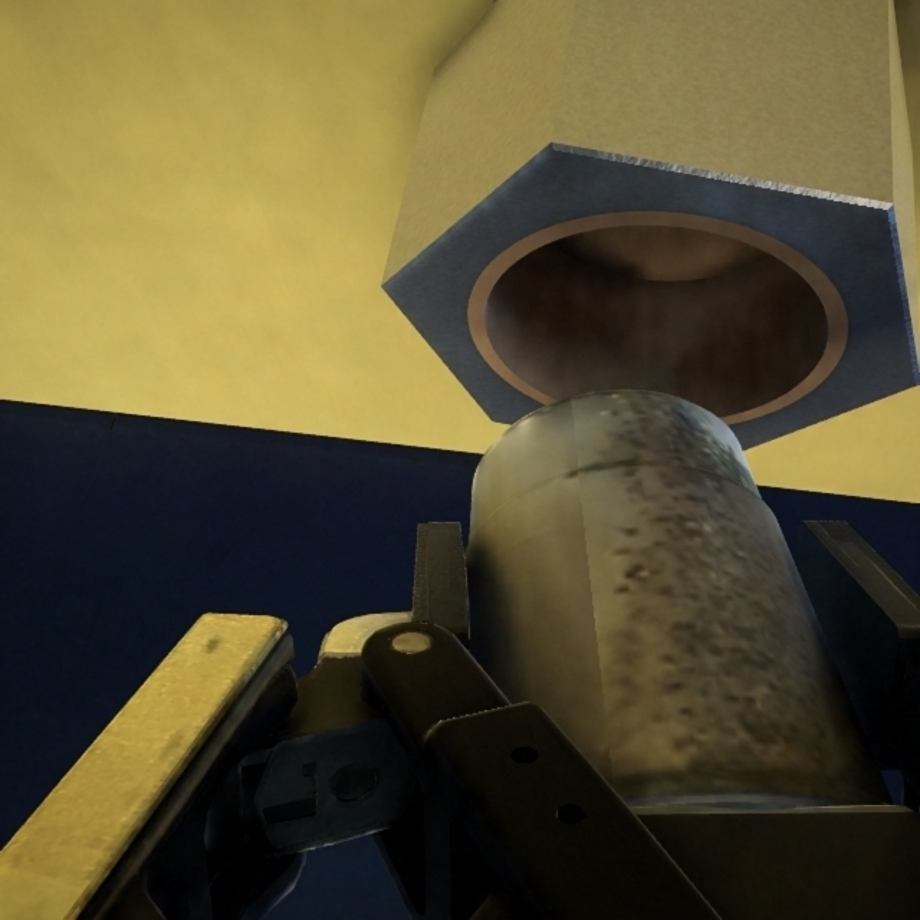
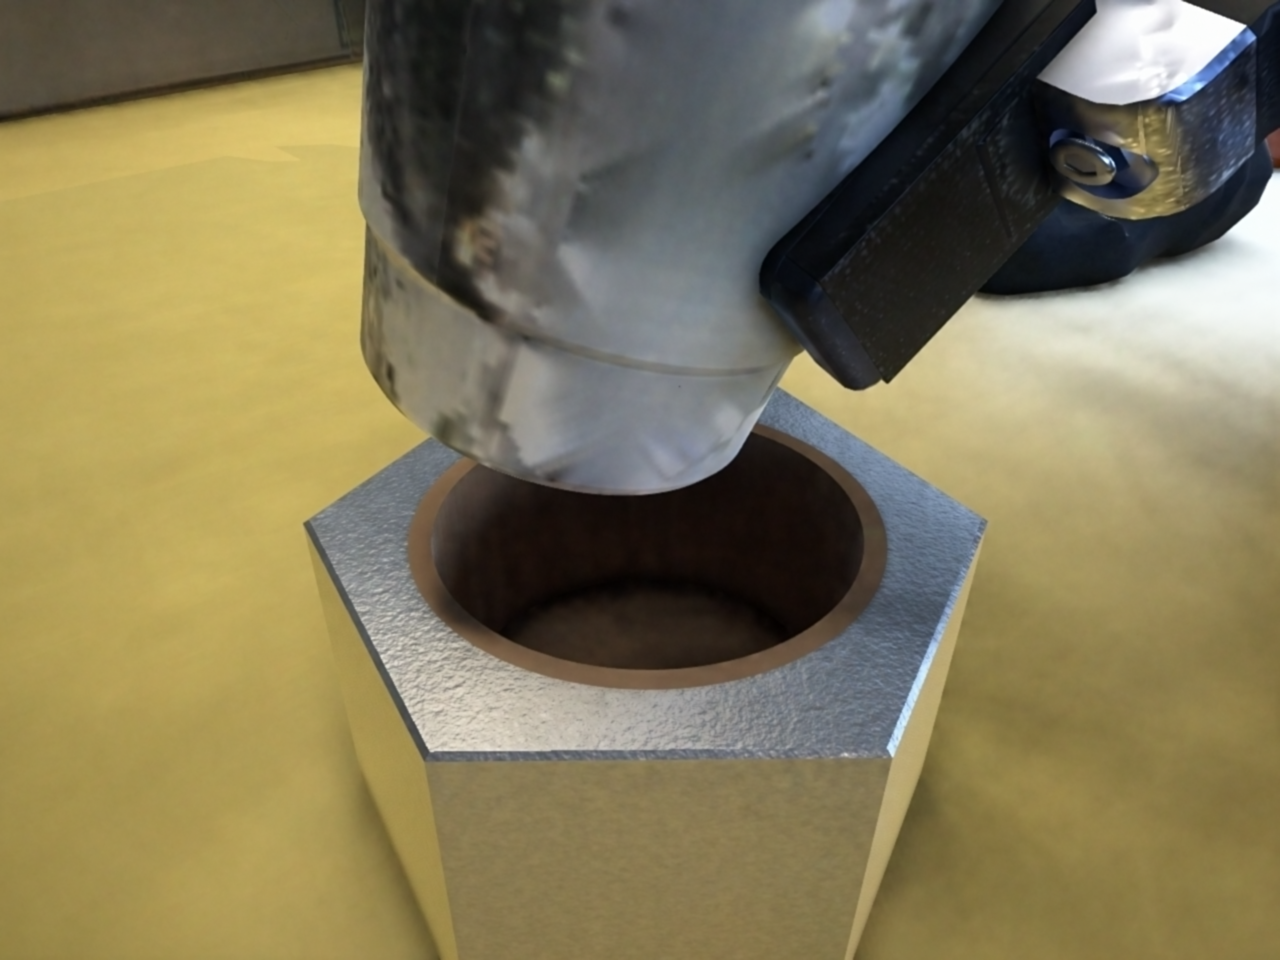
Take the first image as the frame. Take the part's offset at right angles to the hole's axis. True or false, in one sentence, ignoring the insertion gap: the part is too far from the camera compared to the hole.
True, it is too far from the camera.
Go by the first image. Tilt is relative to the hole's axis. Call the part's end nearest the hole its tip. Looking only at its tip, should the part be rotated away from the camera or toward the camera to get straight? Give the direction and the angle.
Toward the camera, 12°
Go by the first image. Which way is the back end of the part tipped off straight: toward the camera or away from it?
The back end is tipped toward the camera.
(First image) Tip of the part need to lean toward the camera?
Yes
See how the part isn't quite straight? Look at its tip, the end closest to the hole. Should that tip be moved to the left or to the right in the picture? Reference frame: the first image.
Right
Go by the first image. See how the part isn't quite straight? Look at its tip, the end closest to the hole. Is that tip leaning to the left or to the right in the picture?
Left
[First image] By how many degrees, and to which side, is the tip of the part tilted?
12° to the left
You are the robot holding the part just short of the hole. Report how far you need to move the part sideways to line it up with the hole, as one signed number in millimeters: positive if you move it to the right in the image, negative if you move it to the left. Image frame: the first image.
+5 mm
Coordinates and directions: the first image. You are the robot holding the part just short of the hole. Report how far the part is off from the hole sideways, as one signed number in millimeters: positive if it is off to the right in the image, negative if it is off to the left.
-5 mm
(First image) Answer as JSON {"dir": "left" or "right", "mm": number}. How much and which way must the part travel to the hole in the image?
{"dir": "right", "mm": 5}
